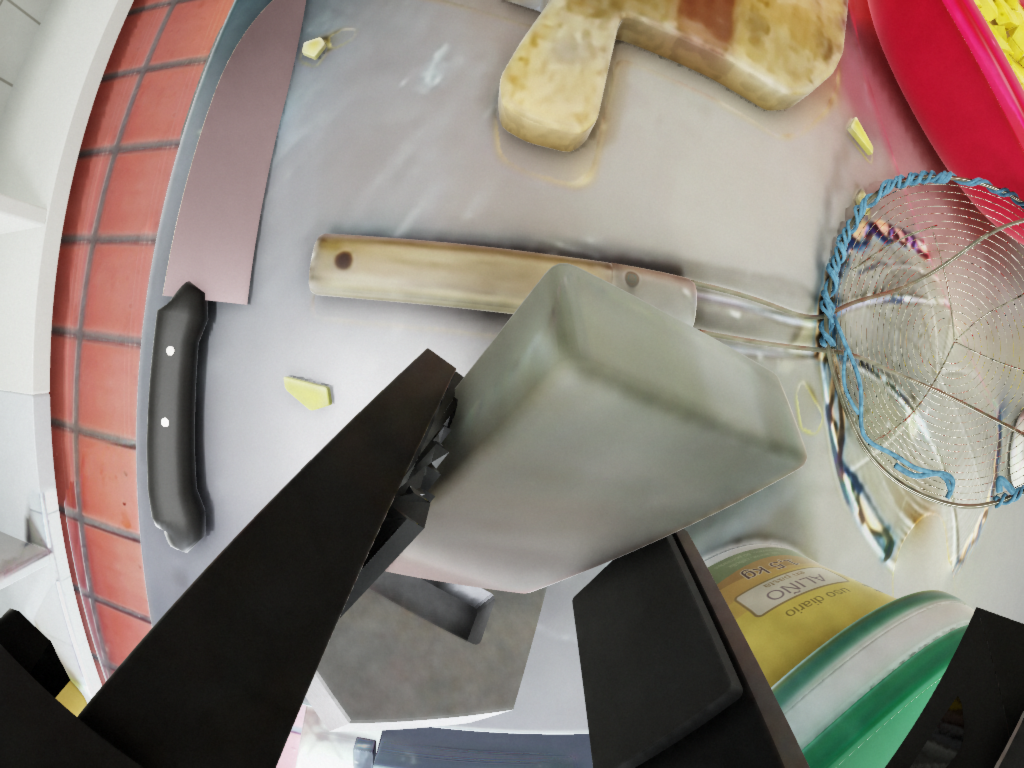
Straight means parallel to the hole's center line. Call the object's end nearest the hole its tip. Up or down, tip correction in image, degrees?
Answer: Down 10.0°

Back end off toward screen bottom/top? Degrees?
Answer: Toward screen bottom, 10.0°

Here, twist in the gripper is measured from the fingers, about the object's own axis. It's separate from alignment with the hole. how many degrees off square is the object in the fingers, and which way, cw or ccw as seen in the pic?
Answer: 21.2° ccw

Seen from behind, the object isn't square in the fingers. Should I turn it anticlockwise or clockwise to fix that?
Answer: clockwise

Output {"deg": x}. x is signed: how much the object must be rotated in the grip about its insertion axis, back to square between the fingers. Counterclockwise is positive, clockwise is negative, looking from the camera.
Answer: {"deg": -21.2}

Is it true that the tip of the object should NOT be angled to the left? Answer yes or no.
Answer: yes

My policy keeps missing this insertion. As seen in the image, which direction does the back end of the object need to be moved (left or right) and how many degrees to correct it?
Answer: Left, 2.5 degrees

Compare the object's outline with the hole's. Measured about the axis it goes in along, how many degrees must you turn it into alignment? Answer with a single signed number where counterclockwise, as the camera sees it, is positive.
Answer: -22.2 degrees

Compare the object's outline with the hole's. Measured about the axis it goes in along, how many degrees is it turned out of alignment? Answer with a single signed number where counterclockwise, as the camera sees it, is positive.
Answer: +22.2 degrees
